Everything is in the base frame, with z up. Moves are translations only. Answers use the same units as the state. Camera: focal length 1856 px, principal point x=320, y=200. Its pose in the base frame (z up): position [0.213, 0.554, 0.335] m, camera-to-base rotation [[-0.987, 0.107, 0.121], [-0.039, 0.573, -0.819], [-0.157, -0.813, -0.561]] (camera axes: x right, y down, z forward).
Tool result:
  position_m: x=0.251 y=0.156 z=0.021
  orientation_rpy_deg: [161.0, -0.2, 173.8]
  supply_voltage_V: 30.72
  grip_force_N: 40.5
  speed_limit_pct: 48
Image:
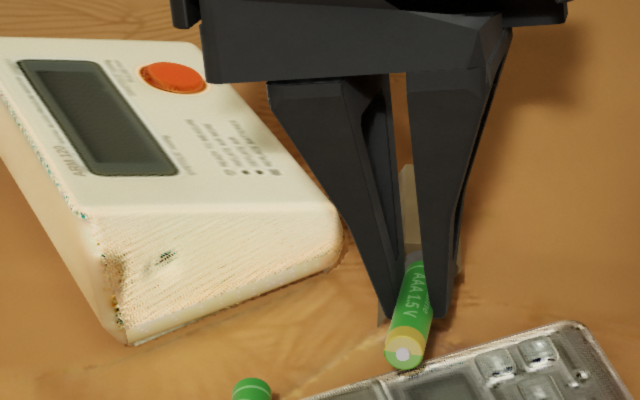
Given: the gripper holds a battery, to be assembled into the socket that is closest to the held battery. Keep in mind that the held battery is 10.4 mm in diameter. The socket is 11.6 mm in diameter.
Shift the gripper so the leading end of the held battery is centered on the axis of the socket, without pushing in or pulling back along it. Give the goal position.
x=0.251 y=0.156 z=0.017
